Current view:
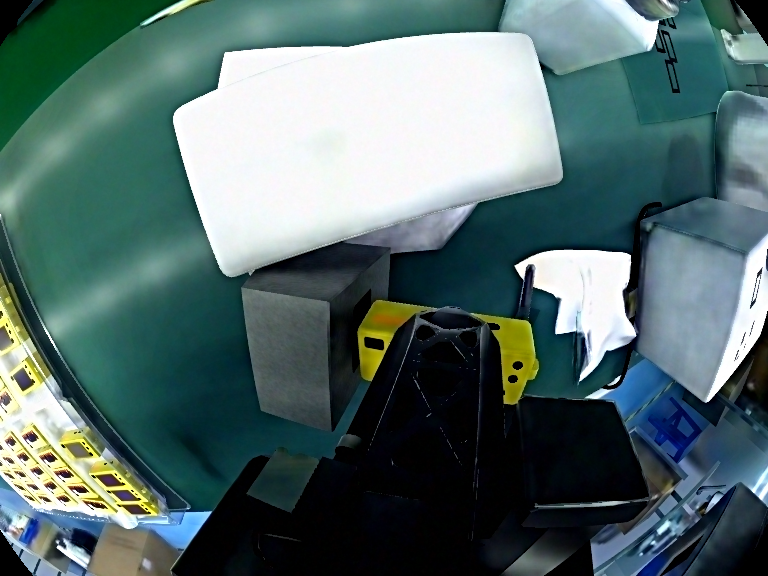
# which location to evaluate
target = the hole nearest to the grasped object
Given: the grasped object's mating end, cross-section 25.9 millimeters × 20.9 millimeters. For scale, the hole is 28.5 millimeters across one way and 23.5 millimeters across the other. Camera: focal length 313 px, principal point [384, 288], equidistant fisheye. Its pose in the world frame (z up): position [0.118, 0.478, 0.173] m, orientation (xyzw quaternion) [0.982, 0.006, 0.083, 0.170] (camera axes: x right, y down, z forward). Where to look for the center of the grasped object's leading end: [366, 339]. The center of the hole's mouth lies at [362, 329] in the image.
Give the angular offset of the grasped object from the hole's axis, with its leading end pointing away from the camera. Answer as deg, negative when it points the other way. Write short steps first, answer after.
Leading end at [366, 339]
50 mm back along its center line: [497, 360]
If it were straight, that would be at [497, 358]
The difference has a component of 1.0 px nearer to the camera
At about 0.47 px/mm, that's 1.0 / 0.47 = 2.1 mm
Its back end leans asin(2.1 / 50) = 2° that way, so its leading end points further from the camera
Final answer: +2
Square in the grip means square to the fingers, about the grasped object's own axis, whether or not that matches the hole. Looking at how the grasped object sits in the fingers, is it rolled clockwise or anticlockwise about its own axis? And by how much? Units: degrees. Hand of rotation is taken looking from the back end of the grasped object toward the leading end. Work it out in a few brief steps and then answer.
Across its leading end, its midline runs from [365, 312] to [368, 363]
Square in the fingers, that would run from [366, 310] to [367, 365]
So it's rolled about 7° anticlockwise
Final answer: 7° anticlockwise
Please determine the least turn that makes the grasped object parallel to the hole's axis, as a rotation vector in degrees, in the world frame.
[0, 2, -1]
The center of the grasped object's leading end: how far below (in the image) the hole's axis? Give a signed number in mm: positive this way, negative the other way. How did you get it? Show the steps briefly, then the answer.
Leading end at [366, 339], hole at [362, 329]
Gap along the axis ≈ 3.2 mm
Pushed straight in, it lands at [358, 338]
Its miss has a component of 8.6 px toward the bottom of the picture
Scale that way ≈ 2.54 px/mm
Offset = 8.6 / 2.54 = 3.4 mm
Final answer: +3.4
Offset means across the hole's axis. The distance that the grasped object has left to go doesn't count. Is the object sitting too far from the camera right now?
No
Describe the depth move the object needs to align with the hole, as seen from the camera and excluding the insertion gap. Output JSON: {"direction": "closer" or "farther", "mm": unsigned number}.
{"direction": "farther", "mm": 3.1}
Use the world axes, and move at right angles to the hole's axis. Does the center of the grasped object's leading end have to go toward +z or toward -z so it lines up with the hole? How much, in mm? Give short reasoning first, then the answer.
Move toward the bottom of the picture ≈ -3.4 mm, along [-0.20, -0.87, 0.45]
Move further from the camera ≈ 3.1 mm, along [0.34, -0.49, -0.80]
z: -3.4 × 0.45 + 3.1 × -0.8 = -4.0 mm
Final answer: 4.0 mm -z
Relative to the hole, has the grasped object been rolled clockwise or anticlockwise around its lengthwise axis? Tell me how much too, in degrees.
11° anticlockwise
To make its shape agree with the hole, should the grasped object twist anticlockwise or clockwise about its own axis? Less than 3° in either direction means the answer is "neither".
clockwise
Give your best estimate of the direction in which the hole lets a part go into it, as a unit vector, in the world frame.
[-0.92, 0.01, -0.40]
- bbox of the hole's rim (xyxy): [352, 287, 371, 375]
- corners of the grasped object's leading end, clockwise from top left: [373, 298], [375, 347], [360, 379], [355, 328]
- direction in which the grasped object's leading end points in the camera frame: [-0.96, -0.13, 0.25]
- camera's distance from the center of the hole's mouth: 12.5 cm
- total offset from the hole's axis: 4.6 mm
